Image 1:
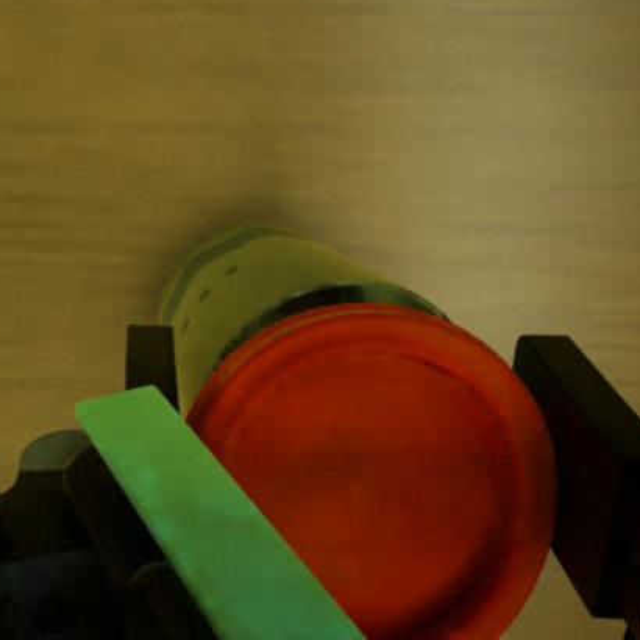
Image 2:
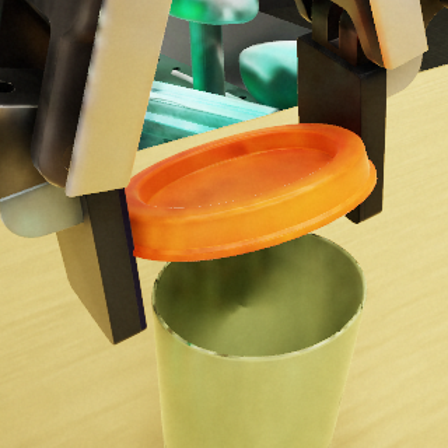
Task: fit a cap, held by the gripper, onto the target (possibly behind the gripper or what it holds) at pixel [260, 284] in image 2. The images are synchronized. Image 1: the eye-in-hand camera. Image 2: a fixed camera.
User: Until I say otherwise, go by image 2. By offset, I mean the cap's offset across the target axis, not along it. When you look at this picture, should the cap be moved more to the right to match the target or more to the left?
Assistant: right
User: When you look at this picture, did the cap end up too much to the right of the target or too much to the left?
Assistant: left
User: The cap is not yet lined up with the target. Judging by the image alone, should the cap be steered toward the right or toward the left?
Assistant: Toward the right
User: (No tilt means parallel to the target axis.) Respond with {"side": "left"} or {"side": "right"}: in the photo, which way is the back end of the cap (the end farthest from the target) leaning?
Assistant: {"side": "left"}
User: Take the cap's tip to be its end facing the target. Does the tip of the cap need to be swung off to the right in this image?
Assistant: No.
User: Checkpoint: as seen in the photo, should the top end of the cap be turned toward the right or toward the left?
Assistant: right
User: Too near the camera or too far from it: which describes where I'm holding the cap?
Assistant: Too near the camera.
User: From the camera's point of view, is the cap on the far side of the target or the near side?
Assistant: The near side
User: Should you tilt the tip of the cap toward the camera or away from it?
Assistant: away
